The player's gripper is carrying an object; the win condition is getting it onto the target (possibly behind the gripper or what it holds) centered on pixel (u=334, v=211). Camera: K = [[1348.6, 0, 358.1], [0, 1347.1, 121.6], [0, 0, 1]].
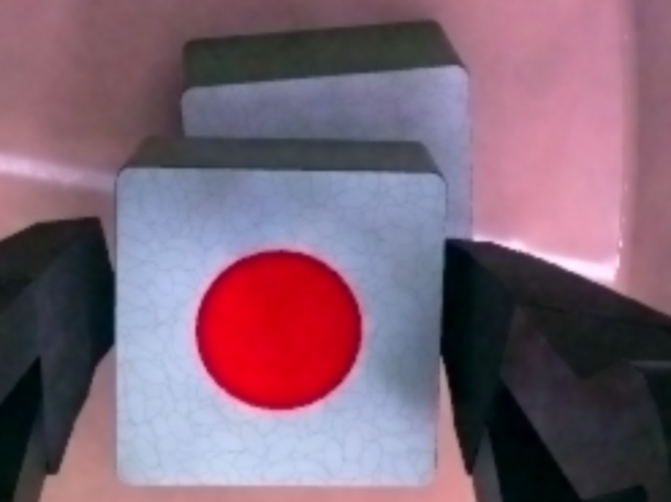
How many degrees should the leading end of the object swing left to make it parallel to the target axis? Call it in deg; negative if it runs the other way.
2
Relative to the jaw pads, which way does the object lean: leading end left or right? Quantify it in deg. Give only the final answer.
0 degrees
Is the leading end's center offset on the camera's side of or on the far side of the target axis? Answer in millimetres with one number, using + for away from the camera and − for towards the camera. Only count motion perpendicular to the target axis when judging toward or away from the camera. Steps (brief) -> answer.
Leading end at [280, 280], target at [334, 211]
Gap along the axis ≈ 5.1 mm
Pushed straight on, it lands at [278, 262]
Its miss has a component of 41.1 px away from the camera
Scale that way ≈ 6.93 px/mm
Offset = 41.1 / 6.93 = 5.9 mm
So: 5.9
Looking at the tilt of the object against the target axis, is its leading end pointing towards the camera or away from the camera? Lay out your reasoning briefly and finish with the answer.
Leading end at [280, 280]
20 mm back along its center line: [279, 327]
If it were straight, that would be at [290, 360]
The difference has a component of 32.4 px towards the camera
At about 7.73 px/mm, that's 32.4 / 7.73 = 4.2 mm
Its tail end leans asin(4.2 / 20) = 12° that way, so its leading end points away from the camera
So: Away
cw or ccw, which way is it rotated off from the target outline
cw
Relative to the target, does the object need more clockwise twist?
No.
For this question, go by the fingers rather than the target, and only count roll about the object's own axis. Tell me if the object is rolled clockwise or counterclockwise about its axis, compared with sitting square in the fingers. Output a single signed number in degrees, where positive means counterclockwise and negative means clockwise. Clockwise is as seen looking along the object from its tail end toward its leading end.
0
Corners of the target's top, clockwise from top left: [176, 87], [471, 62], [477, 323], [204, 351]
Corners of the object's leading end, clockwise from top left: [136, 133], [429, 139], [418, 419], [135, 417]
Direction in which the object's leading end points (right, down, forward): [-0.05, -0.15, 0.99]
